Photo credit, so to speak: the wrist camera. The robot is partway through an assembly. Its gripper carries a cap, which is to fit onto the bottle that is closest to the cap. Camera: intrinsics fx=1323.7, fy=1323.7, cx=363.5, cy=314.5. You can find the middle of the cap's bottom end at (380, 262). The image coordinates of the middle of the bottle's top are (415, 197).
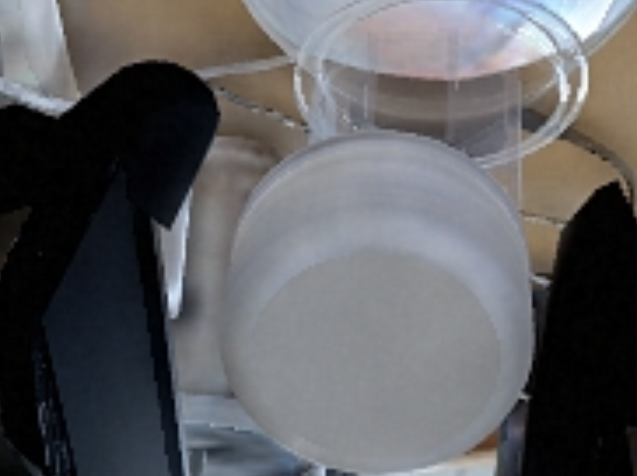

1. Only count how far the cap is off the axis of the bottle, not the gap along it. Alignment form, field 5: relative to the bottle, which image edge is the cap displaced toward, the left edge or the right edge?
Left edge
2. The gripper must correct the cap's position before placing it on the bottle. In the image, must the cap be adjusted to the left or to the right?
To the right
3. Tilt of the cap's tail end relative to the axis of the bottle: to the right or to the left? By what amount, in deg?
0°
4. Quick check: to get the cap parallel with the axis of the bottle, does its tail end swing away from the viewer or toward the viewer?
Away
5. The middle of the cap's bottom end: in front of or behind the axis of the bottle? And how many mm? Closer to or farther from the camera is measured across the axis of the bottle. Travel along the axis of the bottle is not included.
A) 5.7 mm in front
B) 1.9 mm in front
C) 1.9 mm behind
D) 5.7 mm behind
A
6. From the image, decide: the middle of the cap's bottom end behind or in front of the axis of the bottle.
In front
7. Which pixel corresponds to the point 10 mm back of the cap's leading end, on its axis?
(377, 316)
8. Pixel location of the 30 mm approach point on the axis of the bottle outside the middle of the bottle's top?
(406, 453)
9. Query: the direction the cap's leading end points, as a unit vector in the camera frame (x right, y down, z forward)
[0.04, -0.55, 0.84]
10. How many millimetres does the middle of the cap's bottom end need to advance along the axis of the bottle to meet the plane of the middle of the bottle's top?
11.6 mm
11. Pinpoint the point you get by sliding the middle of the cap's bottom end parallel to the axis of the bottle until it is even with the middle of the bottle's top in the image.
(384, 166)
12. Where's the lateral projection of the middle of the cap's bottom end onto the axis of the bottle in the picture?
(411, 290)
